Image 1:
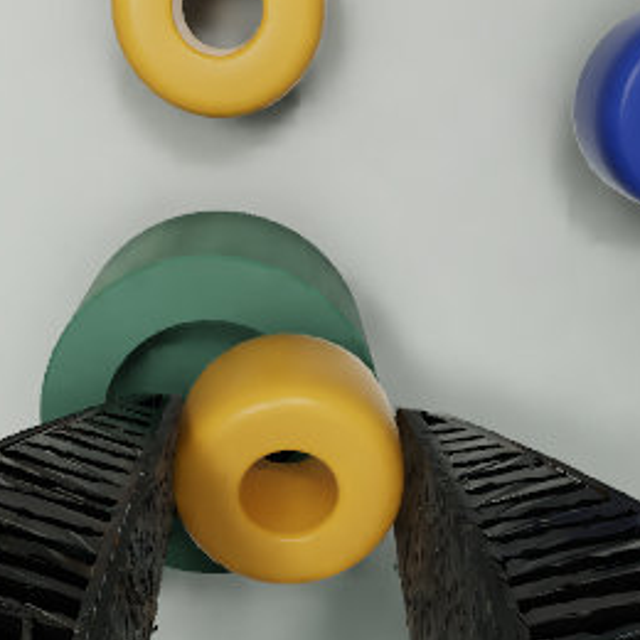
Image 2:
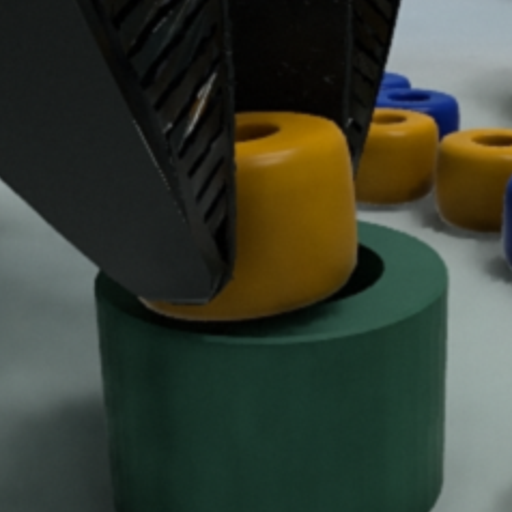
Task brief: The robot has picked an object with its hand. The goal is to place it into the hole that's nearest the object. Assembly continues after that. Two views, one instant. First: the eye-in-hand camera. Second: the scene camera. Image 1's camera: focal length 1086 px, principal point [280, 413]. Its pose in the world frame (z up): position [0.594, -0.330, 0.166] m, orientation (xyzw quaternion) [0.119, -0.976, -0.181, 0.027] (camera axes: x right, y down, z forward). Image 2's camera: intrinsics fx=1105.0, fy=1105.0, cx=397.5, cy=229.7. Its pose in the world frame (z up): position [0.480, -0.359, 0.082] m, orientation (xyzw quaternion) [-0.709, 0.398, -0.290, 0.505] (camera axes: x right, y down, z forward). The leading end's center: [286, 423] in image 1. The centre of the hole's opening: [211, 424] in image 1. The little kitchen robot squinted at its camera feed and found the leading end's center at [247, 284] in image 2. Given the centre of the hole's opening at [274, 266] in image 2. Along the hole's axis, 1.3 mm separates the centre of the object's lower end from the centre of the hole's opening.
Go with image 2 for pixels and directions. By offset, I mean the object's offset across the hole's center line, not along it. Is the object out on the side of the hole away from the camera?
No
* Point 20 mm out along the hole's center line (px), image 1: [203, 488]
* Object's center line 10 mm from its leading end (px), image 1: [287, 459]
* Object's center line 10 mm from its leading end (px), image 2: [238, 206]
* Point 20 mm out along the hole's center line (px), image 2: [270, 117]
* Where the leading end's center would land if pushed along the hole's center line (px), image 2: [247, 294]
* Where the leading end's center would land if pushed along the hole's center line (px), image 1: [285, 419]

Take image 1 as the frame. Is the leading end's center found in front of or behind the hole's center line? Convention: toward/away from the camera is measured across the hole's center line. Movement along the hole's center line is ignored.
In front
